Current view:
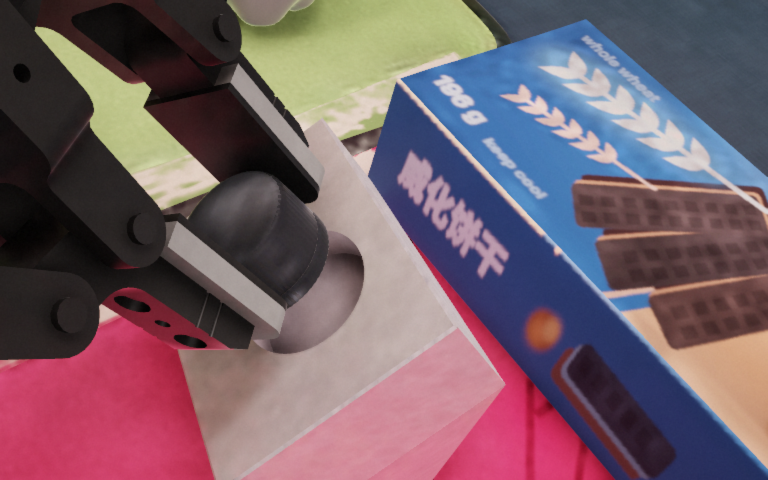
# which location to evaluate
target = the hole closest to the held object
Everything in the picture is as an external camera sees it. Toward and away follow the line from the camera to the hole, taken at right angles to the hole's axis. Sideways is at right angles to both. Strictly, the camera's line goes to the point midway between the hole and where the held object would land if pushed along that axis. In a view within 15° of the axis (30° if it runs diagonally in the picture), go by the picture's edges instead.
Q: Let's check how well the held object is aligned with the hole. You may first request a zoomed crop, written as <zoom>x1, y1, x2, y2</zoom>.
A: <zoom>150, 130, 400, 380</zoom>
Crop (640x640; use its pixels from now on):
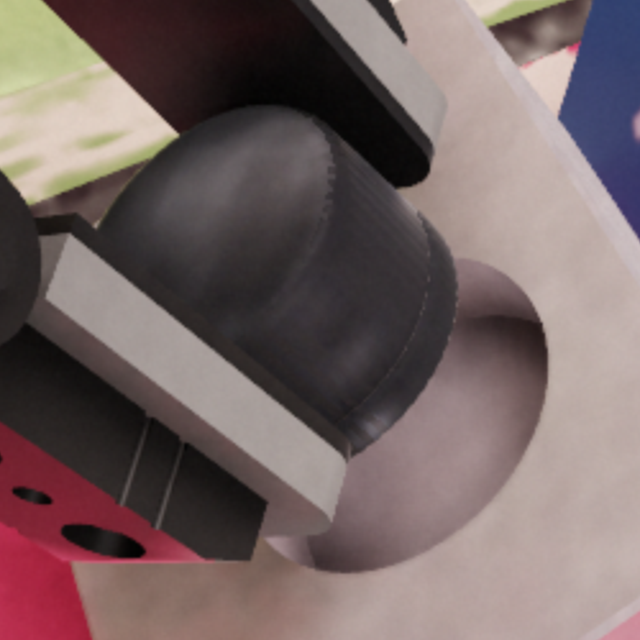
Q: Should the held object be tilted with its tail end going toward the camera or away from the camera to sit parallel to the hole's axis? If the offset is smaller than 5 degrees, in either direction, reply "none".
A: none
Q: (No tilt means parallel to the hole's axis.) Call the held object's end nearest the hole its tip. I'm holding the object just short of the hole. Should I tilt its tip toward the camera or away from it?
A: Away from the camera.
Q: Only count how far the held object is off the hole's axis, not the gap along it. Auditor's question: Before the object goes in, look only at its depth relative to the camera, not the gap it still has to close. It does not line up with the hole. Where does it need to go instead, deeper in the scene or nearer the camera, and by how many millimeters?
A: Nearer the camera, 3 mm
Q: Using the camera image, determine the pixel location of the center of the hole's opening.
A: (389,408)
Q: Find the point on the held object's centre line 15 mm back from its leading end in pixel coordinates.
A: (221,255)
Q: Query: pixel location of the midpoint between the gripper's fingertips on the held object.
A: (262,281)
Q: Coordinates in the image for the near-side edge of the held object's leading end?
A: (409,419)
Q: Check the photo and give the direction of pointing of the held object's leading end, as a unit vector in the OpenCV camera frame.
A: [0.48, 0.51, 0.71]
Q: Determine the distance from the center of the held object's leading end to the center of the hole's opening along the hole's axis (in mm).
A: 8 mm
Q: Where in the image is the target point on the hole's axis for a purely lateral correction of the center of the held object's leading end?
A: (341,365)
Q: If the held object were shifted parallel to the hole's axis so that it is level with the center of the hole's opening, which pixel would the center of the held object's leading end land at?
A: (374,387)
